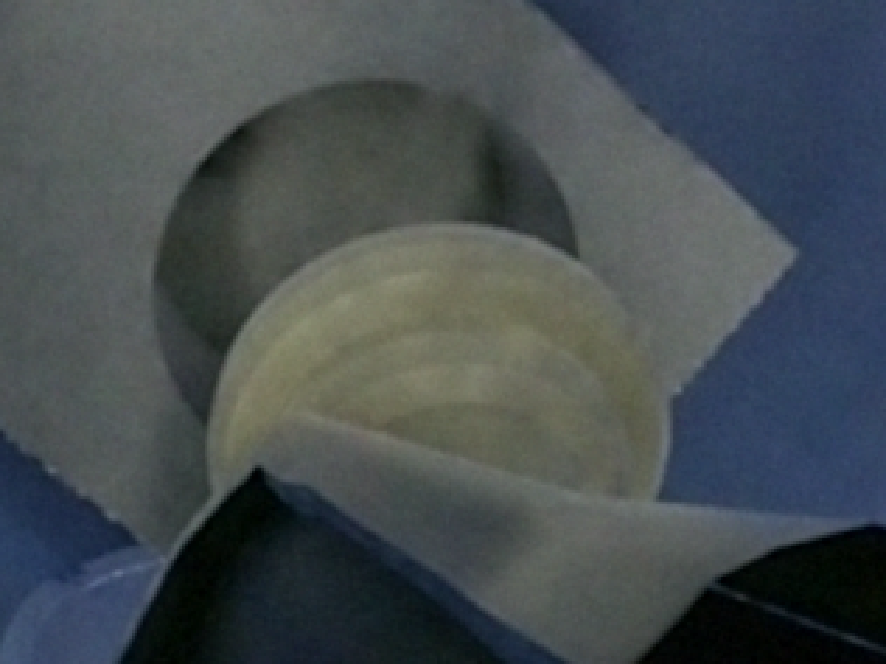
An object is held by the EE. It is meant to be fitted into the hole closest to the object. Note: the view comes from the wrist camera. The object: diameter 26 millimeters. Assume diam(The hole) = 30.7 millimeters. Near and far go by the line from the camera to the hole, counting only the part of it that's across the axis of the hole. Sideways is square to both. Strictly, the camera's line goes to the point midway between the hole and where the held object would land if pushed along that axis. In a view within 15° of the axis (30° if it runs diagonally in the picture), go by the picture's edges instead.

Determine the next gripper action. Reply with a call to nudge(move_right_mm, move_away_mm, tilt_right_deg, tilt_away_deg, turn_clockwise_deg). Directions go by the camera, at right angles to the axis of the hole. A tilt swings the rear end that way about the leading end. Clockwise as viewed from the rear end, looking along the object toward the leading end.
nudge(0.3, -1.7, 8, -5, 0)
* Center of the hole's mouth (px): (370, 293)
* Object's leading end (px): (436, 424)
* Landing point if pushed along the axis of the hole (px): (378, 314)
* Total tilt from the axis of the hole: 10°
